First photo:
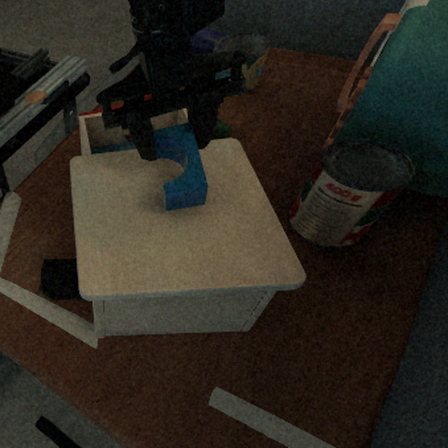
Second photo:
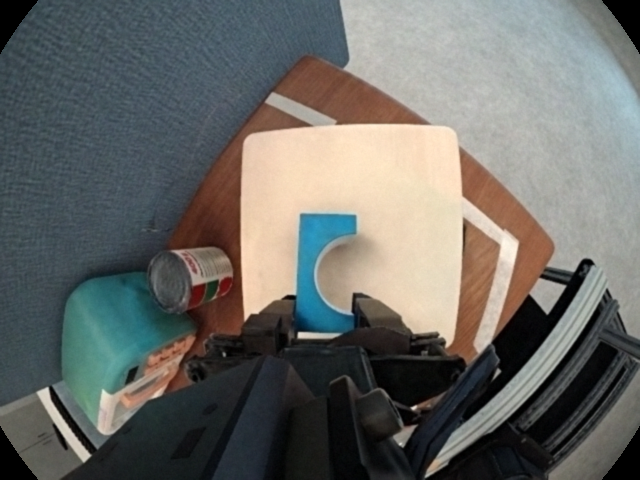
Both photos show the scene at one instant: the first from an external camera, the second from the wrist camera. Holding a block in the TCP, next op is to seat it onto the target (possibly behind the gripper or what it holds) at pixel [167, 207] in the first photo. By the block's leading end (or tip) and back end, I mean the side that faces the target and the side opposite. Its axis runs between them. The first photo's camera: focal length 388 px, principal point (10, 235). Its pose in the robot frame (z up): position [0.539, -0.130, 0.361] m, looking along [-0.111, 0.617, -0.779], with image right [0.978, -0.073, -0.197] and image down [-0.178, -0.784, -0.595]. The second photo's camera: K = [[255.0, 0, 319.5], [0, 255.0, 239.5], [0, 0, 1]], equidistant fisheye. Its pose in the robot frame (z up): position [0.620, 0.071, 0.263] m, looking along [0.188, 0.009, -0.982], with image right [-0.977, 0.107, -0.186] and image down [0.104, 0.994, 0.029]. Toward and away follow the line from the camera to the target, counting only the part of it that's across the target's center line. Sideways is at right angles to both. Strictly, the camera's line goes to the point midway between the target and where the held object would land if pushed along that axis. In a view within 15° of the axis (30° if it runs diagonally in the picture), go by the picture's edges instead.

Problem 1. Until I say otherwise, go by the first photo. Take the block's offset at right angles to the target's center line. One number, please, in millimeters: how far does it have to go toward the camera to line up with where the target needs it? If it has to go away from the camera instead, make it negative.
+24.9 mm
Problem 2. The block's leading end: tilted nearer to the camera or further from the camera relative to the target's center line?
Further
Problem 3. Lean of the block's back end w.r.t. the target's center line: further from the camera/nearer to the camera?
Nearer
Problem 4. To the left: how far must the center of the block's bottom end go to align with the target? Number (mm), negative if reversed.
3.3
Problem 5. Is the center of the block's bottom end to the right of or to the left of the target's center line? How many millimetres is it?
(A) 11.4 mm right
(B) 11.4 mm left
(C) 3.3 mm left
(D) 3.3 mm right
D
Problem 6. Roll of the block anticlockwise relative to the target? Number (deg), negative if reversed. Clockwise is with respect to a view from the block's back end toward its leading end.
0
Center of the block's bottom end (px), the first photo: (177, 176)
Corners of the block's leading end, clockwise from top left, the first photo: (153, 150), (189, 142), (205, 205), (165, 211)
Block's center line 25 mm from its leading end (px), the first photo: (178, 159)
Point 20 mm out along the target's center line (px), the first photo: (170, 190)
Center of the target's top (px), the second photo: (347, 237)
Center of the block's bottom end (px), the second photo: (327, 275)
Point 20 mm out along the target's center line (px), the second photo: (344, 238)
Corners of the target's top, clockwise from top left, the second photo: (243, 134), (456, 126), (452, 349), (243, 337)
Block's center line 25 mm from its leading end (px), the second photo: (326, 272)
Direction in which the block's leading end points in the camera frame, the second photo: [0.03, 0.19, 0.98]
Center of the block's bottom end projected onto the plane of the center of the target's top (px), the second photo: (329, 272)
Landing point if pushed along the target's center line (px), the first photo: (175, 186)
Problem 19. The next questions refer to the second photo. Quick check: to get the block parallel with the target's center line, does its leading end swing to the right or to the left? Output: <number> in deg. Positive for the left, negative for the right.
-9
